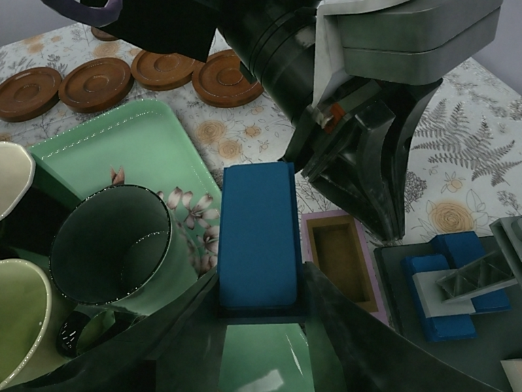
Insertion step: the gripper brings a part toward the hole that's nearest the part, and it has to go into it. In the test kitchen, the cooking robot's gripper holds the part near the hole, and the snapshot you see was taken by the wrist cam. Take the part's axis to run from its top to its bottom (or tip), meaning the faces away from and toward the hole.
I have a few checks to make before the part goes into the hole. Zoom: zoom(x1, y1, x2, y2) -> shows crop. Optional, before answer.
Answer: zoom(130, 102, 420, 392)
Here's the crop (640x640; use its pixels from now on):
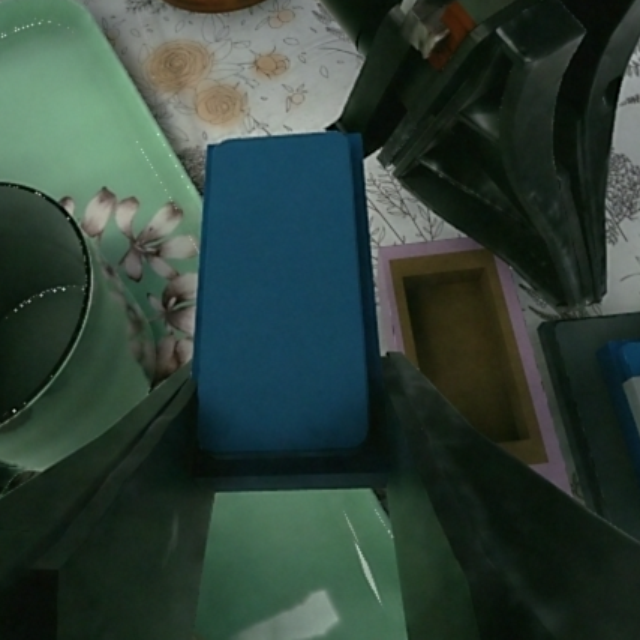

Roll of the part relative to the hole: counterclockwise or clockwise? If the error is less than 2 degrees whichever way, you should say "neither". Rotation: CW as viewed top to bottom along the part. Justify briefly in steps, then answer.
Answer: Across its bottom, its midline runs from (218,324) to (373,316)
Matched to the hole, that would run from (218,329) to (372,311)
So it's rolled about 4° clockwise
Final answer: clockwise

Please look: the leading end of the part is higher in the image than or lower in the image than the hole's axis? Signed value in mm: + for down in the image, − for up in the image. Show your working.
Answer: Bottom at (295,320), hole at (461,352)
Gap along the axis ≈ 114.9 mm
Pushed straight in, it lands at (323,424)
Its miss has a component of 69.0 px down in the image
Scale that way ≈ 2.75 px/mm
Offset = 69.0 / 2.75 = 25.1 mm
Final answer: 25.1

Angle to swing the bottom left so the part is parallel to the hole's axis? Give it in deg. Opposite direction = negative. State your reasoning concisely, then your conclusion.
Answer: Bottom at (295,320)
20 mm back along its center line: (283,280)
If it were straight, that would be at (284,283)
The difference has a component of 1.1 px left
At about 5.61 px/mm, that's 1.1 / 5.61 = 0.2 mm
Its top leans asin(0.2 / 20) = 1° that way, so its bottom points right
Final answer: 1

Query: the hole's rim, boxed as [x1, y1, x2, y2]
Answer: [401, 266, 530, 449]

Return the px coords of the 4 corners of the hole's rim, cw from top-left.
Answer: (401,276), (485,266), (530,439), (433,449)

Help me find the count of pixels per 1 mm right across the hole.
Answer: 2.7

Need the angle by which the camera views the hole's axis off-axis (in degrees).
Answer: 18 degrees

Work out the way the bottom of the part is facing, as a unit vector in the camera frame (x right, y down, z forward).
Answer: [0.11, 0.51, 0.86]

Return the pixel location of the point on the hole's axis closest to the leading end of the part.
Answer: (535,201)
